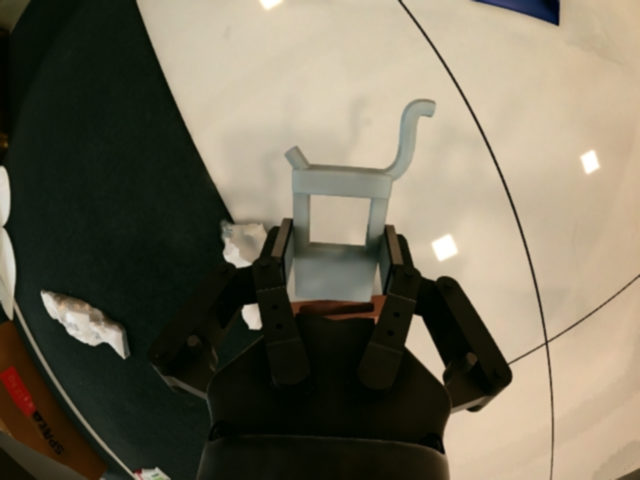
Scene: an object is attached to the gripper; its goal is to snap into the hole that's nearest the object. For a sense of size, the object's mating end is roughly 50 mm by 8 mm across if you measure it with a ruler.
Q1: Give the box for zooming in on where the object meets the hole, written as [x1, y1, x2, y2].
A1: [150, 20, 490, 360]
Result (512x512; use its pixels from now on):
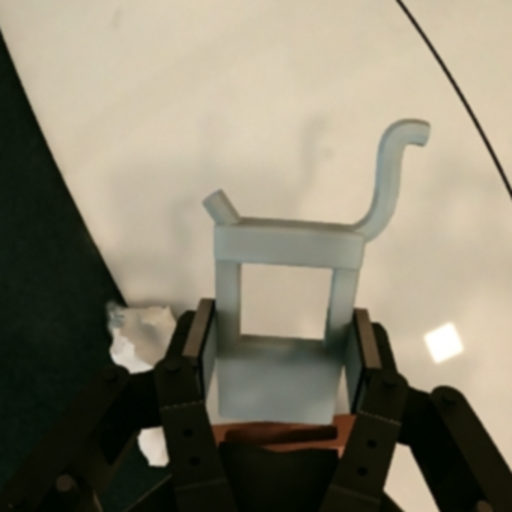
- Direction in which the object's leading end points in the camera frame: [-0.03, 0.82, 0.57]
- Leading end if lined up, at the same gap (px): (275,420)
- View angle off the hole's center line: 41.0°
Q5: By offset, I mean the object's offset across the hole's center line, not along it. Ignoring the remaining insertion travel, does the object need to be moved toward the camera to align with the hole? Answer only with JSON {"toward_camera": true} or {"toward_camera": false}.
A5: {"toward_camera": true}
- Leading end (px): (275,417)
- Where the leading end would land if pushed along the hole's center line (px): (279,431)
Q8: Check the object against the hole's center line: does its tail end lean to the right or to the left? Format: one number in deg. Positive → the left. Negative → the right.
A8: -13.8
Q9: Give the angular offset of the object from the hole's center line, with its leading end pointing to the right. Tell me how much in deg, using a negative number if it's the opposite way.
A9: -13.8
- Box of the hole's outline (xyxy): [222, 421, 338, 447]
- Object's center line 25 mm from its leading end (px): (278,374)
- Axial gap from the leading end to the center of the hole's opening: 10.1 mm
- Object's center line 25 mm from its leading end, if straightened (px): (264,376)
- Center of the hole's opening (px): (279,435)
